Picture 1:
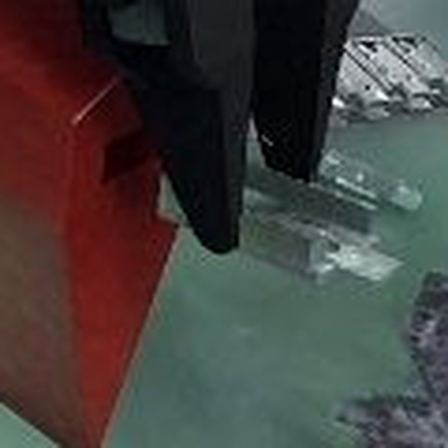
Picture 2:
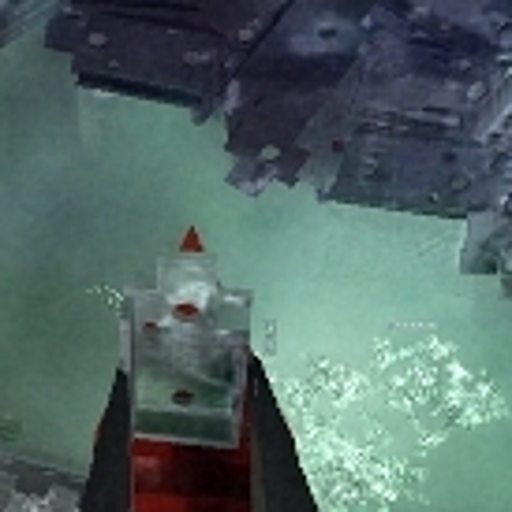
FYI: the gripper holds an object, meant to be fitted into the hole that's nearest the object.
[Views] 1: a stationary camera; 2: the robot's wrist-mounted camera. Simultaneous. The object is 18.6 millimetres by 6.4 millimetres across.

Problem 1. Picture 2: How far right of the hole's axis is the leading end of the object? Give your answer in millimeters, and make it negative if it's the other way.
-2
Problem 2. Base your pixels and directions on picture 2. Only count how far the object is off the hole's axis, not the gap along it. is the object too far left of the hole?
yes
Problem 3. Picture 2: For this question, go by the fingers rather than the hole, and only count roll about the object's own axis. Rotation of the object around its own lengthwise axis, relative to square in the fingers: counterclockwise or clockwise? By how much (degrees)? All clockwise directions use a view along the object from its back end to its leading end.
clockwise, 8 deg
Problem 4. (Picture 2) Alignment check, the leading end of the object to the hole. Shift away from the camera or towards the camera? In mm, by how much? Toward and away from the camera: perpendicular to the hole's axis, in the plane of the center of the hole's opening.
towards, 3 mm
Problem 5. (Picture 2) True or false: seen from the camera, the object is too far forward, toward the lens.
False
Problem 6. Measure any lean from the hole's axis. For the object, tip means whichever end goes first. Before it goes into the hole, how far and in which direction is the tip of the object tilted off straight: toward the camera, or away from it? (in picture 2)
10° away from the camera
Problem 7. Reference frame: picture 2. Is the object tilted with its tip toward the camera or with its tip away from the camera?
It's tilted 10° with its tip away from the camera.
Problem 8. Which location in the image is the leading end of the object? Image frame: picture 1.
(193, 180)
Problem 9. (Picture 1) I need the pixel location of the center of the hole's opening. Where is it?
(146, 144)
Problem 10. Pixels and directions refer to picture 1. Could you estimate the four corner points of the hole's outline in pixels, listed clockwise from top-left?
(106, 142), (189, 106), (181, 146), (100, 185)
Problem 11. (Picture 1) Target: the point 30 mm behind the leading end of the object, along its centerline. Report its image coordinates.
(347, 244)
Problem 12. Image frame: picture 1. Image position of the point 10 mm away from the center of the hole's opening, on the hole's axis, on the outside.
(192, 174)
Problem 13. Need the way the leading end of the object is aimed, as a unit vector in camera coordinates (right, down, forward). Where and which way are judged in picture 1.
[-0.83, -0.39, 0.40]
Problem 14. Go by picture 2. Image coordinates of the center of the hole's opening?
(195, 478)
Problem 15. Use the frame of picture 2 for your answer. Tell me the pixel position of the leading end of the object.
(182, 426)
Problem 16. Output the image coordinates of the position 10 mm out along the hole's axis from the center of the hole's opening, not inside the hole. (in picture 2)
(197, 435)
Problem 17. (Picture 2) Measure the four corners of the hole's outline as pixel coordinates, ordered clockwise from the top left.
(136, 457), (254, 463), (257, 500), (134, 493)
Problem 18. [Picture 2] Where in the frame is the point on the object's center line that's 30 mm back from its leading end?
(185, 305)
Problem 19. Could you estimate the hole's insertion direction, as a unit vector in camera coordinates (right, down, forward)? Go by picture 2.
[0.03, 0.86, 0.51]
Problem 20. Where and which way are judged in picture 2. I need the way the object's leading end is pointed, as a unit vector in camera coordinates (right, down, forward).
[0.05, 0.76, 0.65]
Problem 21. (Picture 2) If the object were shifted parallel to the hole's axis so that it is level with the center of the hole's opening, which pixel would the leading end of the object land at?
(181, 464)
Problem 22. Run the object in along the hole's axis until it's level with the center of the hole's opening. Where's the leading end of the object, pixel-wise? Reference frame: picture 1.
(152, 155)
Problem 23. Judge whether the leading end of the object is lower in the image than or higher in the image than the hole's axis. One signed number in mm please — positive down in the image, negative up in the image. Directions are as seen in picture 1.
+1
